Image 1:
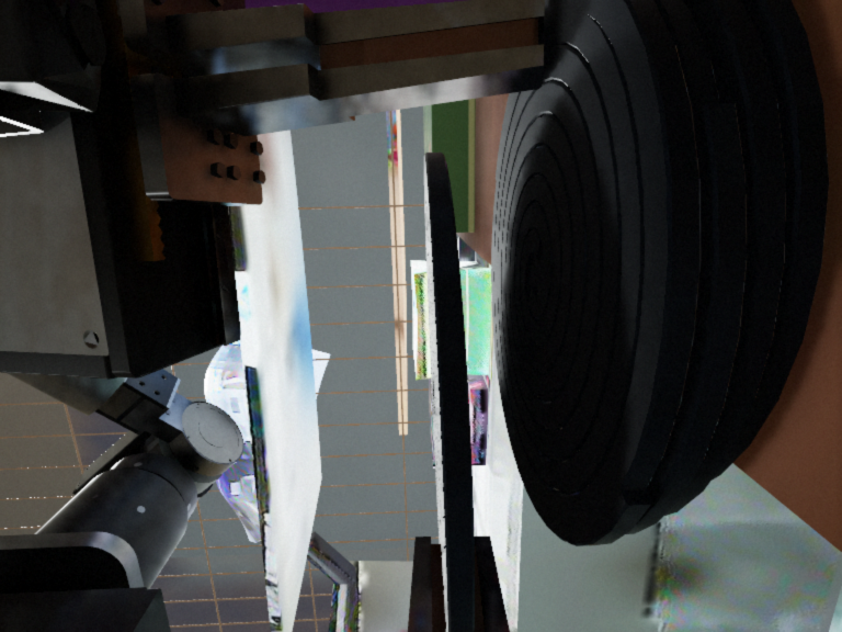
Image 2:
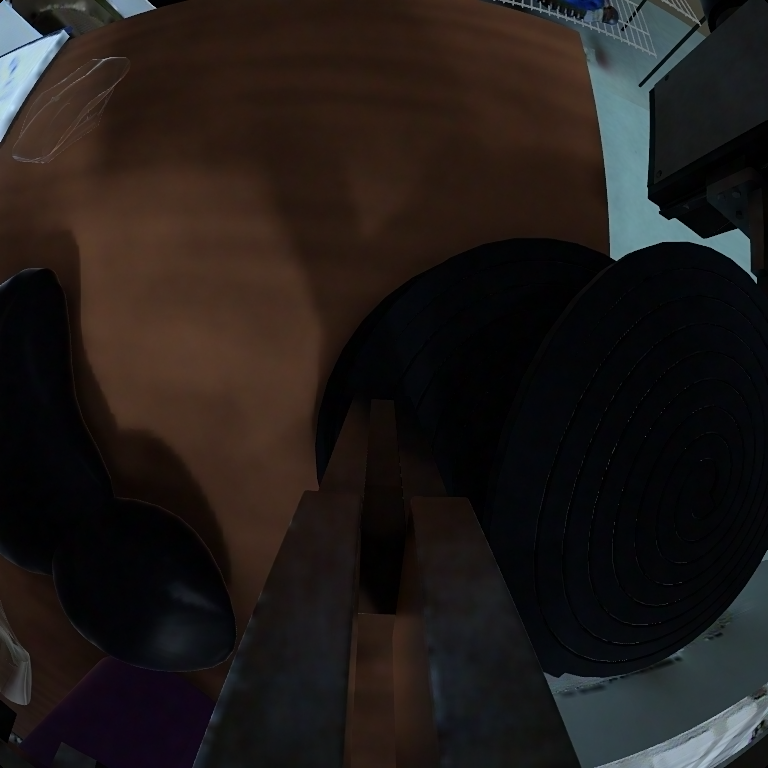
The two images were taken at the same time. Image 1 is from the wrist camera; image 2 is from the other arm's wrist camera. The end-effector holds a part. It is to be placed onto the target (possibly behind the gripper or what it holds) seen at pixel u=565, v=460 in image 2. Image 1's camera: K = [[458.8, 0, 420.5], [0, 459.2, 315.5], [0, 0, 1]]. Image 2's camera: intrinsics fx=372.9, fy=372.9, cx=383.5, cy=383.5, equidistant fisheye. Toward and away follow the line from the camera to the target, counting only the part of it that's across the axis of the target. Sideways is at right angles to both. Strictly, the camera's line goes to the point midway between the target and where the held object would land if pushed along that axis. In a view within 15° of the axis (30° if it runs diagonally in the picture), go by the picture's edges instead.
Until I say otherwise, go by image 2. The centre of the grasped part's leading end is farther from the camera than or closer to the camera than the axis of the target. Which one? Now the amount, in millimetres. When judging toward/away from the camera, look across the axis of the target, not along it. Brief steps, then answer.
Image 2: leading end at (695, 485), target at (565, 460)
Image 1: leading end at (448, 392), target at (531, 274)
Let g be the gap along the axis, d the offset away from image 2's camera, and s the offset downward in image 2
s ≈ -6.5 mm
In image 2 it looks 36.1 mm out along the axis: 0.53 g + 0.85 d + 0.05 s = 36.1
In image 1 it looks 21.5 mm out along the axis: 0.97 g + 0.11 d + 0.24 s = 21.5
Solving: g = 20.4 mm, d = 30.2 mm
=> 30.2 mm farther
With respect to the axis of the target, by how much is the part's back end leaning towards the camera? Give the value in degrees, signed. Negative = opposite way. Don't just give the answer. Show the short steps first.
If it were straight, the part would be seen about 52° from end-on
It's seen about 53° from end-on
Its back end leans 53 - 52 = 1° farther from the camera, so its leading end points closer to the camera
=> -1
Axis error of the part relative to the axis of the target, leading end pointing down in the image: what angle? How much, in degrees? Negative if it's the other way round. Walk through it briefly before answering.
Leading end at (695, 485)
10 mm back along its center line: (722, 496)
If it were straight, that would be at (722, 495)
The difference has a component of 1.0 px down in the image
At about 4.32 px/mm, that's 1.0 / 4.32 = 0.2 mm
Its back end leans asin(0.2 / 10) = 1° that way, so its leading end points up in the image
=> -1
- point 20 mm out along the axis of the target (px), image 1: (450, 276)
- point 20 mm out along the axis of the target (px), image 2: (607, 480)
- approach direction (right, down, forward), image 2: [-0.02, -0.03, 1.00]
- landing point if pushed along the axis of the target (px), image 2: (648, 468)
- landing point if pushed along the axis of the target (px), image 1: (526, 389)
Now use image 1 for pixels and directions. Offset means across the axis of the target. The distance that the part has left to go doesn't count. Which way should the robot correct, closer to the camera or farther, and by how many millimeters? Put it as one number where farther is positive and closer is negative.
-10.4 mm
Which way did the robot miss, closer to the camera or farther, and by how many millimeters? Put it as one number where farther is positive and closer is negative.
+10.4 mm
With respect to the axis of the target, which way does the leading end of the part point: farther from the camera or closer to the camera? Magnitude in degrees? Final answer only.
2° closer
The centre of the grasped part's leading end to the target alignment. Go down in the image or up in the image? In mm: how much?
29.1 mm up
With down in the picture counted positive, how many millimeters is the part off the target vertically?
29.1 mm
